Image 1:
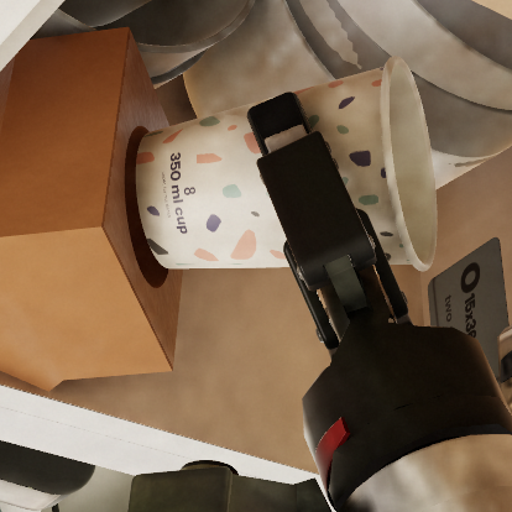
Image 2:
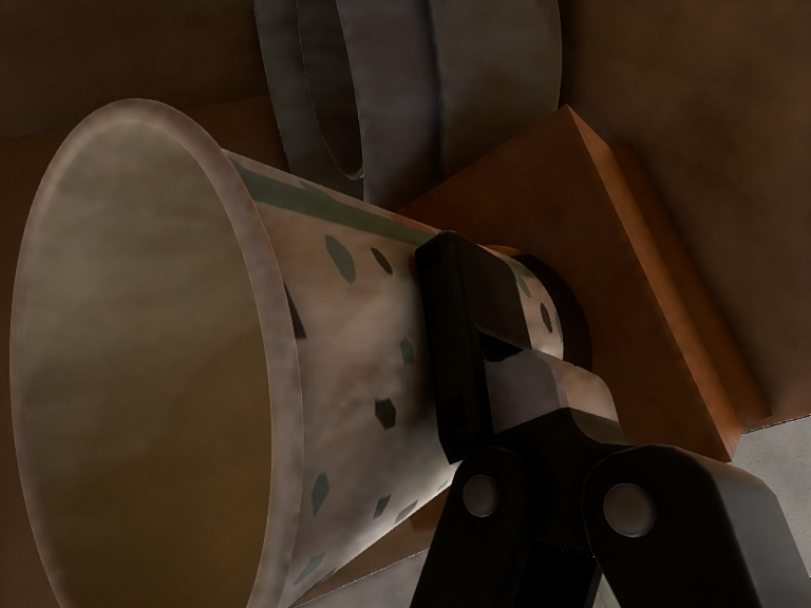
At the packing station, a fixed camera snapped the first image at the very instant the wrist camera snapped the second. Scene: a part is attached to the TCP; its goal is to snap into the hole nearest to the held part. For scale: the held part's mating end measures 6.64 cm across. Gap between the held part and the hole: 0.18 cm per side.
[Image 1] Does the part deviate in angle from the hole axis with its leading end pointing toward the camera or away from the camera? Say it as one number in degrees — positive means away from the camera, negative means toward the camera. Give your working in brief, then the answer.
If it were straight, the part would be seen about 75° from end-on
It's seen about 71° from end-on
Its tail end leans 75 - 71 = 4° toward the camera, so its leading end points away from the camera
Final answer: +4

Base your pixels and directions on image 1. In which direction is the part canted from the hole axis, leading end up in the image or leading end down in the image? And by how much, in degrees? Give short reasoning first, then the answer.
Leading end at x=160, y=200
50 mm back along its center line: x=272, y=184
If it were straight, that would be at x=274, y=188
The difference has a component of 3.9 px up in the image
At about 2.38 px/mm, that's 3.9 / 2.38 = 1.6 mm
Its tail end leans asin(1.6 / 50) = 2° that way, so its leading end points down in the image
Final answer: Down, 2°

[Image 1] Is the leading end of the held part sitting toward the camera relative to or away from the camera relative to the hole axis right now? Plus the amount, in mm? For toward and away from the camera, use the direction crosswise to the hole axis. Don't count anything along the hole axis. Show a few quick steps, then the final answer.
Image 1: leading end at x=160, y=200, hole at x=149, y=207
Image 2: leading end at x=473, y=343, hole at x=482, y=353
Let g be the gap along the axis, d the offset away from image 1's camera, and s the offset downward in image 1
s ≈ -2.3 mm
In image 1 it looks 5.2 mm out along the axis: 0.96 g + 0.27 d = 5.2
In image 2 it looks -3.5 mm across the axis (down is positive): -0.81 d + 0.58 s = -3.5
Solving: g = 4.7 mm, d = 2.7 mm
Final answer: Away, 2.7 mm
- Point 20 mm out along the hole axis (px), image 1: x=194, y=202
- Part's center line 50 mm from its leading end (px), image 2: x=367, y=358
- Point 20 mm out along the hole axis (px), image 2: x=451, y=357
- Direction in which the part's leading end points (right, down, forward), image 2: [0.62, -0.02, 0.79]
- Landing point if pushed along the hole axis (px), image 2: x=480, y=343
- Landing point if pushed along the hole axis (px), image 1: x=150, y=201
